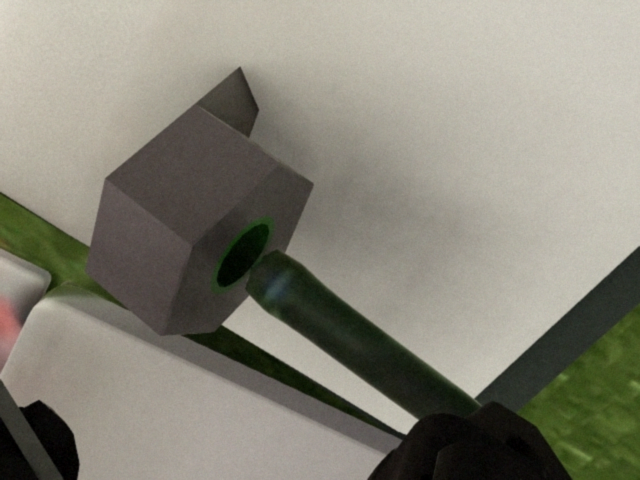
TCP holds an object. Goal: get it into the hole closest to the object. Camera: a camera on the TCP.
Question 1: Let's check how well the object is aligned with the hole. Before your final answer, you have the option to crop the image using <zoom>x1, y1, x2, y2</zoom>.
<zoom>150, 150, 400, 400</zoom>
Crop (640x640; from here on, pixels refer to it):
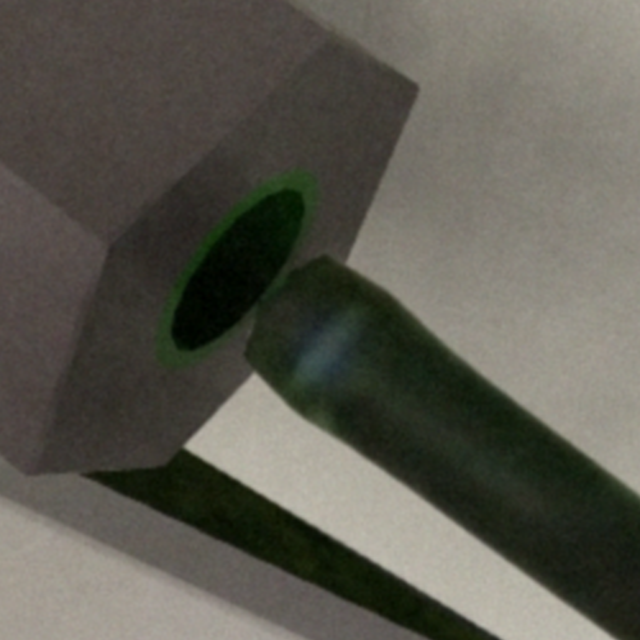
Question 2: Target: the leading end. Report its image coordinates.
x=276, y=301
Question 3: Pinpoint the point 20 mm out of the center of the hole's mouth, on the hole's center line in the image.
x=379, y=377
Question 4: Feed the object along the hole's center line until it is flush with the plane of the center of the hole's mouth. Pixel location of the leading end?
x=258, y=287
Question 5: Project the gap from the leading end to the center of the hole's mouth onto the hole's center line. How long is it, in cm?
0.3 cm
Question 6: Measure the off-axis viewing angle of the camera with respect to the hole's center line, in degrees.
69
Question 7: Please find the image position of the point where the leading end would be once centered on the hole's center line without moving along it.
x=258, y=285
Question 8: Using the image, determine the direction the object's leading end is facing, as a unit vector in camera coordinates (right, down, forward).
[-0.78, -0.56, 0.27]
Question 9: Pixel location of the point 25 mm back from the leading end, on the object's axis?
x=448, y=432
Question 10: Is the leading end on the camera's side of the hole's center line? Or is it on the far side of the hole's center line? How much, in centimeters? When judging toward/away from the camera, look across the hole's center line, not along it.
0.8 cm to the far side
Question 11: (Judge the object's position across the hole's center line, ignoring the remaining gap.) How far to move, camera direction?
8 mm toward the camera.
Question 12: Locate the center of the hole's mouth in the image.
x=239, y=270
